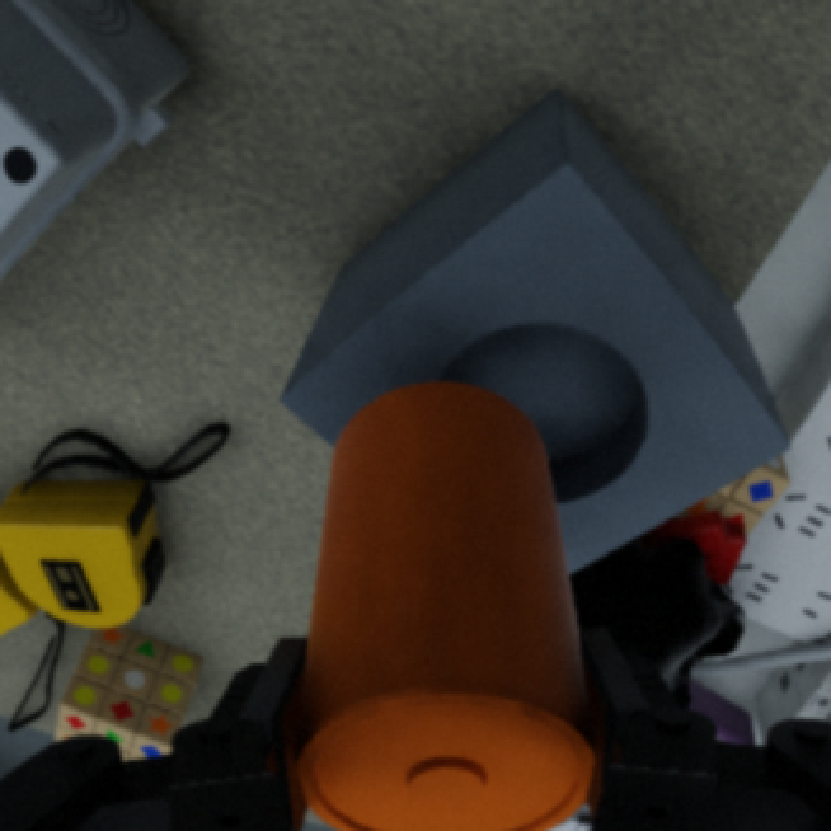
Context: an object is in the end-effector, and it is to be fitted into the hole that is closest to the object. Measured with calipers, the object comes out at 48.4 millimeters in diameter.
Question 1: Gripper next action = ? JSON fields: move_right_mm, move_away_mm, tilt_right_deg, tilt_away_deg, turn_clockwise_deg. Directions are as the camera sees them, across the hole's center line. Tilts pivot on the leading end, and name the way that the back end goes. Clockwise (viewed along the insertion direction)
{"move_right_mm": 22.2, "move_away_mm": -1.9, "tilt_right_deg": -6, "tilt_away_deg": 1, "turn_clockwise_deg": 0}
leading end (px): [439, 472]
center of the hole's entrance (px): [540, 420]
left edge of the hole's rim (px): [431, 411]
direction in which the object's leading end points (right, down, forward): [0.00, -0.68, 0.73]
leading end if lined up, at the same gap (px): [540, 474]
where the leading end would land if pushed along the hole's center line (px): [448, 419]
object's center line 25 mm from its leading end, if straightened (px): [428, 547]
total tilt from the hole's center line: 6°
